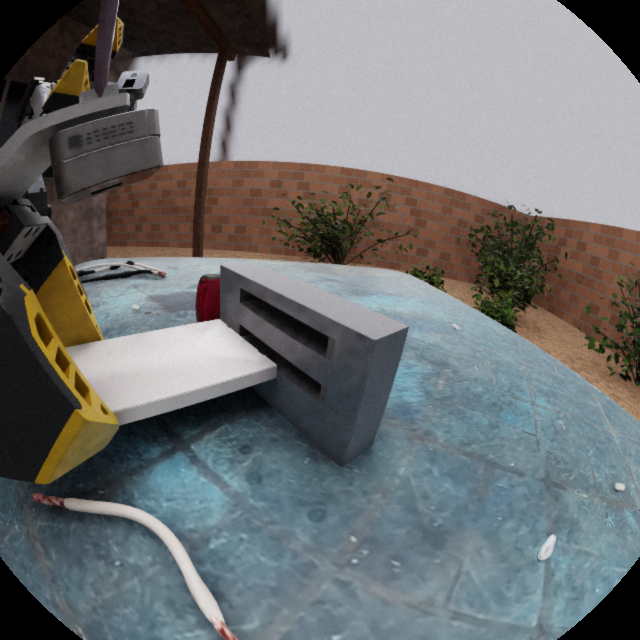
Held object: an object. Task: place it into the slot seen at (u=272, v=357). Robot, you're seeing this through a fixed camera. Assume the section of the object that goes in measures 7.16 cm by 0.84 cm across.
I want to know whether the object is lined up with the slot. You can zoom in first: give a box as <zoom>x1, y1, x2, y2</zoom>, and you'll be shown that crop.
<zoom>50, 180, 410, 540</zoom>
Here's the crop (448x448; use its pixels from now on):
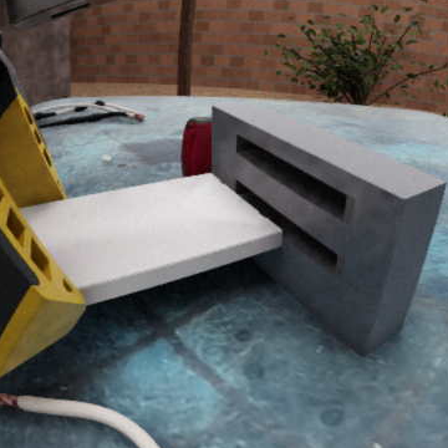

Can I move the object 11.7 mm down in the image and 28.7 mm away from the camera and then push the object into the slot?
No. That move goes the wrong way. Move the object 11.7 mm down in the image and 28.7 mm towards the camera. Then push it straight in.

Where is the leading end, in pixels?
(241,203)

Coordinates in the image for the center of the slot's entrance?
(276,221)

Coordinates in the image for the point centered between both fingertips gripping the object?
(68,256)

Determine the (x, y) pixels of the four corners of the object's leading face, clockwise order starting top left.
(211,172), (285,229), (284,245), (211,185)

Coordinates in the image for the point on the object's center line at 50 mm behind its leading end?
(143,226)

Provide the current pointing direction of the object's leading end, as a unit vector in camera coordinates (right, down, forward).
[0.71, -0.15, 0.69]

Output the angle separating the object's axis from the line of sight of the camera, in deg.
63°

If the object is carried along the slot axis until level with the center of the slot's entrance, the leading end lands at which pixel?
(241,203)

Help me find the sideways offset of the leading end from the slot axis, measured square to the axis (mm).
31.0 mm
